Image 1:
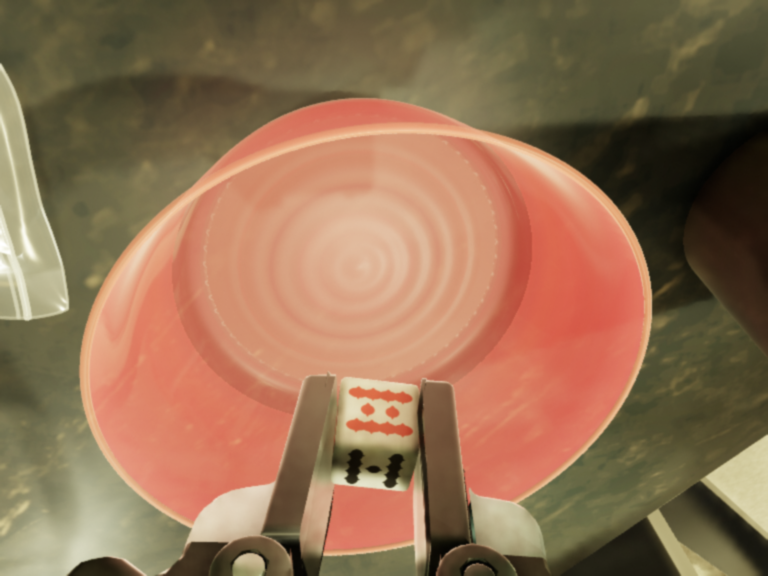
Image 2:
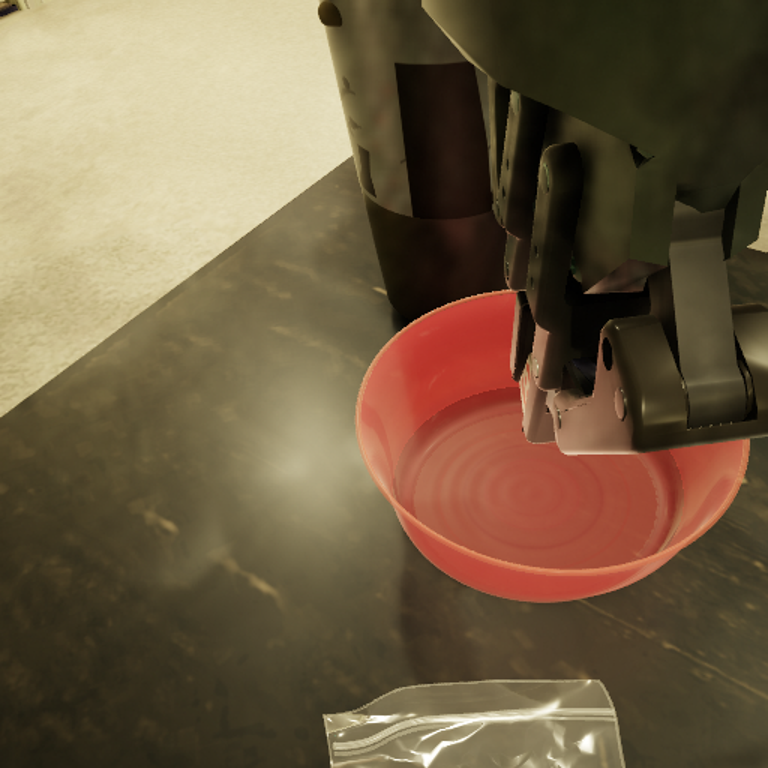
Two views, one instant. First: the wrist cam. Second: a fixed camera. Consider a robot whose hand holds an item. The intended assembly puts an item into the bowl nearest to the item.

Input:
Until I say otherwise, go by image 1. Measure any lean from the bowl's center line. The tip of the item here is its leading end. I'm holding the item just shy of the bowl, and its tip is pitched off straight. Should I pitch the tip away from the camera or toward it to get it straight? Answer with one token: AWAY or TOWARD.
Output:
AWAY
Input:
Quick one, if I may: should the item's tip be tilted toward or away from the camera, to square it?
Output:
Away
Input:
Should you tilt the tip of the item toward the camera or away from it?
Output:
away
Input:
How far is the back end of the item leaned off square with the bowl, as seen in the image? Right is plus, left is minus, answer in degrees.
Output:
-13°
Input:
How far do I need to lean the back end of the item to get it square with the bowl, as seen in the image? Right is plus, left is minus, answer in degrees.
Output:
13°
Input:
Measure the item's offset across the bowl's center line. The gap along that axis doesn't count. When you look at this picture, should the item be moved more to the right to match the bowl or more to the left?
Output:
right
